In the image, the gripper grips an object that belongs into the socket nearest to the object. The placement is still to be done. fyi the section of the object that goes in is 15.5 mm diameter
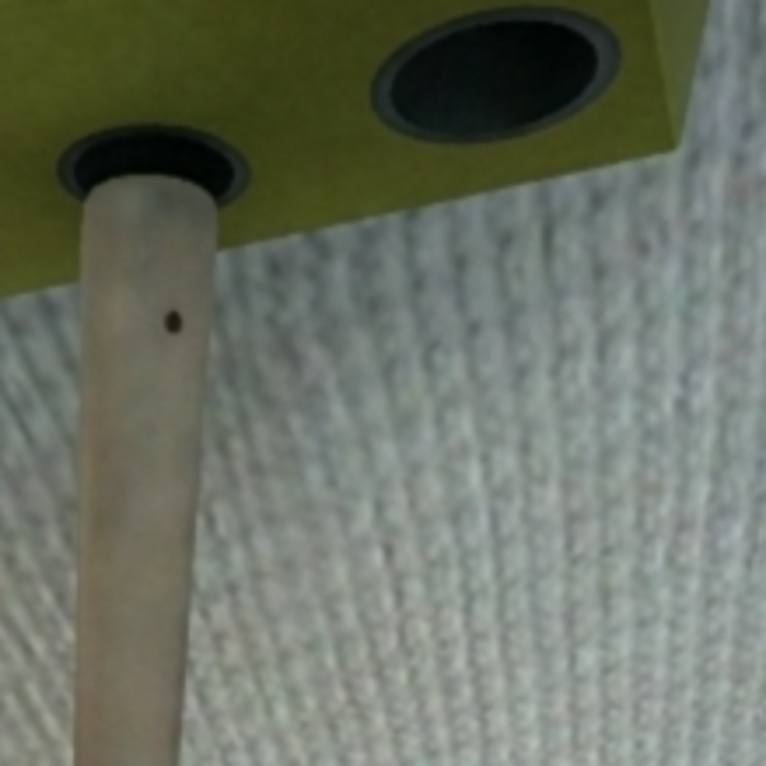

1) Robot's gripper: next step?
Tilt the object's tail end 6° to the near side, pivoting on its leading end. Shift the object 4.2 mm to the far side. Then guide it straight in.
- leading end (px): (151, 191)
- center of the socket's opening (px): (153, 176)
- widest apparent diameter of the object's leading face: 131 px
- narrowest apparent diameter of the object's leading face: 44 px
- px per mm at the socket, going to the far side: 4.2
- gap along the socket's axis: 2.9 mm
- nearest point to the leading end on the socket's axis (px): (152, 208)
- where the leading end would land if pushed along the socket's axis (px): (152, 157)
